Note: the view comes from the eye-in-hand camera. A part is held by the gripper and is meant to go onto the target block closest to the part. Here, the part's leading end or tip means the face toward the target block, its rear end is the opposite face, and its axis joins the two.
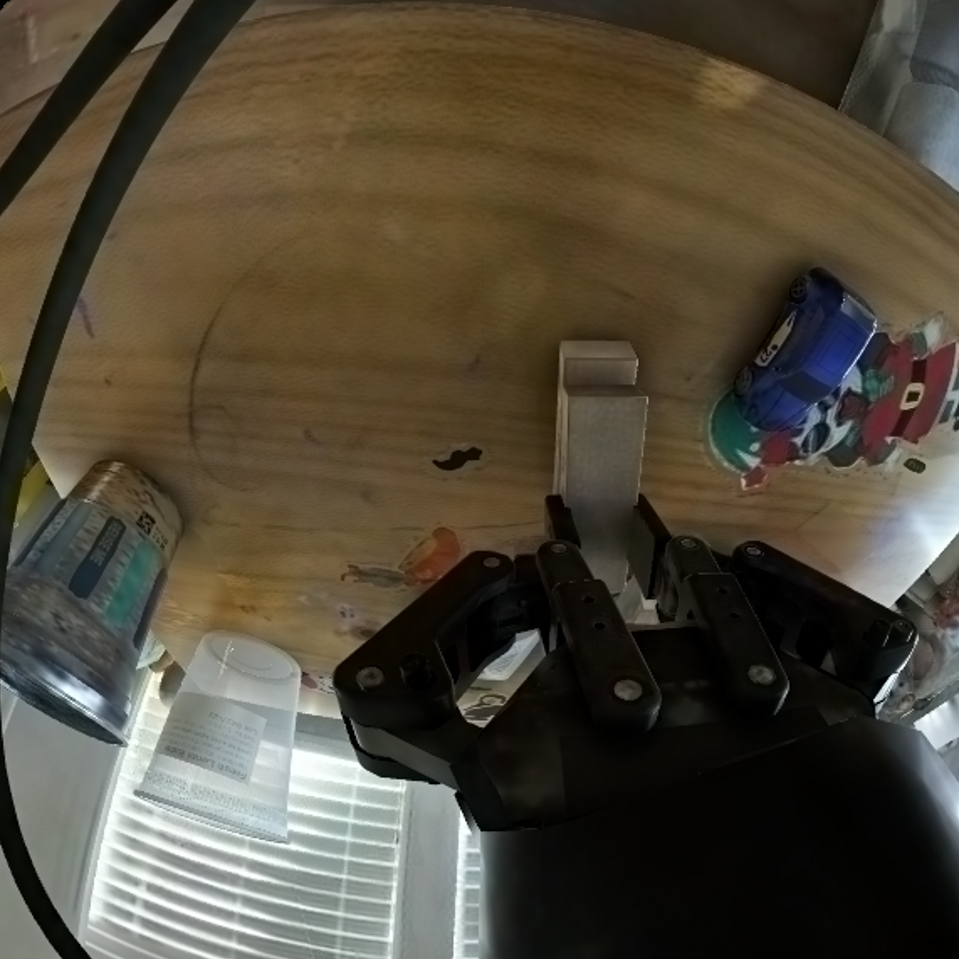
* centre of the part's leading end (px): (593, 486)
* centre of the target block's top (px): (592, 450)
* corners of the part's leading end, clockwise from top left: (562, 383), (635, 383), (617, 569), (556, 572)
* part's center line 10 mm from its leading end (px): (599, 500)
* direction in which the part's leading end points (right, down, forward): [-0.01, -0.48, 0.88]
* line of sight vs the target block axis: 39°
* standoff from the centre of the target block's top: 1.29 cm
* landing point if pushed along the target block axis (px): (589, 463)

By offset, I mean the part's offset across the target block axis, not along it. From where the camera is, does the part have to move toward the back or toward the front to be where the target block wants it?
front

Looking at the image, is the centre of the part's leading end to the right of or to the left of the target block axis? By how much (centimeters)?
left, 0.24 cm

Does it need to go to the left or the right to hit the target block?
right

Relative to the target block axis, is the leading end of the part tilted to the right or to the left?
left

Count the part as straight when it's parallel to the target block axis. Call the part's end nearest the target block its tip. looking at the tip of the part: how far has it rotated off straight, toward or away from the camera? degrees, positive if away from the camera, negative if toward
+14°

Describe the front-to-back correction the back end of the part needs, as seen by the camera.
Leaning away from the camera
